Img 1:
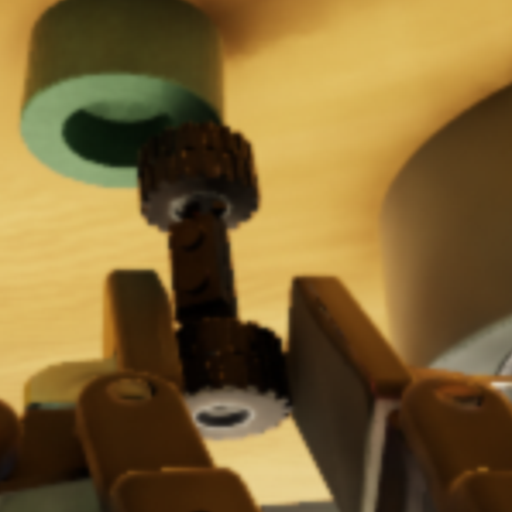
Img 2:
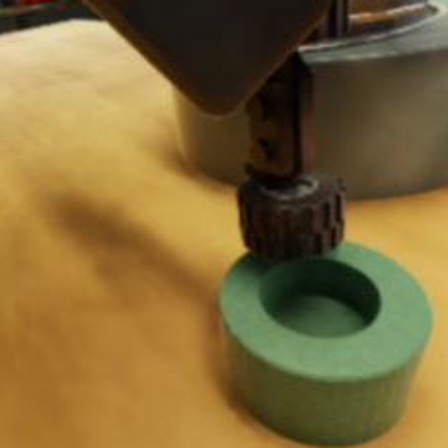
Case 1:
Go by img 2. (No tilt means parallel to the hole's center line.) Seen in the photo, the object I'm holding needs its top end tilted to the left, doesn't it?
No
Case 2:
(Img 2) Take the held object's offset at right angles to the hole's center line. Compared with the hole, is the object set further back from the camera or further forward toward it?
Further back
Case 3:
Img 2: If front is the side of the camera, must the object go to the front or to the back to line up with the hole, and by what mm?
To the front, 12.1 mm.
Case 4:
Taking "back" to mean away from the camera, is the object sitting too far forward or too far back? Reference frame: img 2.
too far back
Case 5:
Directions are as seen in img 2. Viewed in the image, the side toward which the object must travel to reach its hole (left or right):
Right
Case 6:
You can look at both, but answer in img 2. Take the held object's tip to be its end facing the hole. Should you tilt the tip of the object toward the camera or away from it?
away
